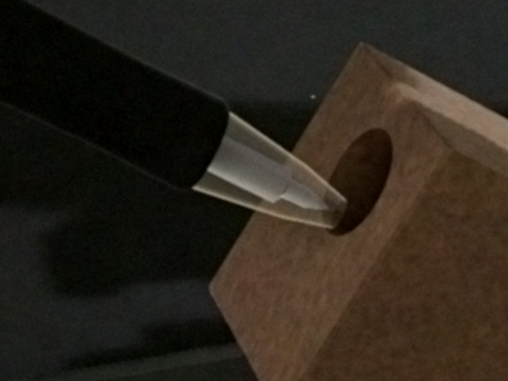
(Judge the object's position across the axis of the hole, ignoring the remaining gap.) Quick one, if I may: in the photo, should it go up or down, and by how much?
Up, 4 mm
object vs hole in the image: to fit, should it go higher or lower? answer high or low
high
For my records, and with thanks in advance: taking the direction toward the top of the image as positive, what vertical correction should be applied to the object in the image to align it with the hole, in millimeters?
+4 mm
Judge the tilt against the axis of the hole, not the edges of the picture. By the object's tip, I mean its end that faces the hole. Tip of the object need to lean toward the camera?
No
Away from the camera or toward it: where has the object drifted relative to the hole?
Toward it
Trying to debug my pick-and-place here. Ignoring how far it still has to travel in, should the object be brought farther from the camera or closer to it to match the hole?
Farther
